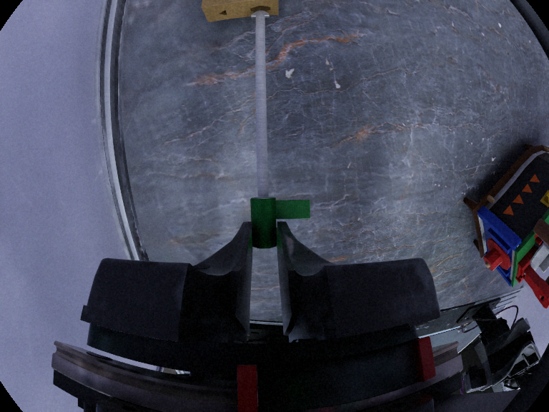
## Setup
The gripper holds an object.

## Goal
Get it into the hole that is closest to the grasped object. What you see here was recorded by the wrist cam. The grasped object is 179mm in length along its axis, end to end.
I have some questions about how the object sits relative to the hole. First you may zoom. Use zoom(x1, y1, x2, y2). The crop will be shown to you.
zoom(210, 0, 310, 100)
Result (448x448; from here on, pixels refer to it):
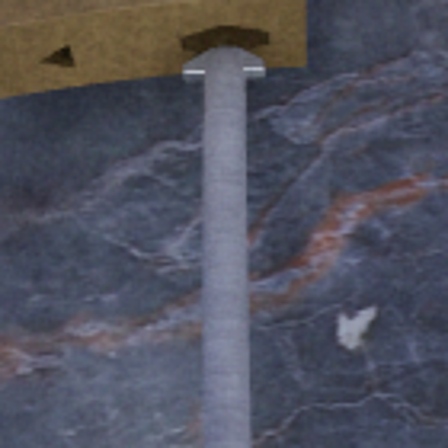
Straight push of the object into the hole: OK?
Yes. It's lined up and straight, so push it straight in.
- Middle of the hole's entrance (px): (225, 40)
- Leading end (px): (224, 50)
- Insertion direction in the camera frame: [-0.04, -0.99, -0.12]
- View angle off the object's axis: 47 degrees
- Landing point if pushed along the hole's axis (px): (224, 41)
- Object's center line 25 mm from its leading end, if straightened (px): (226, 152)
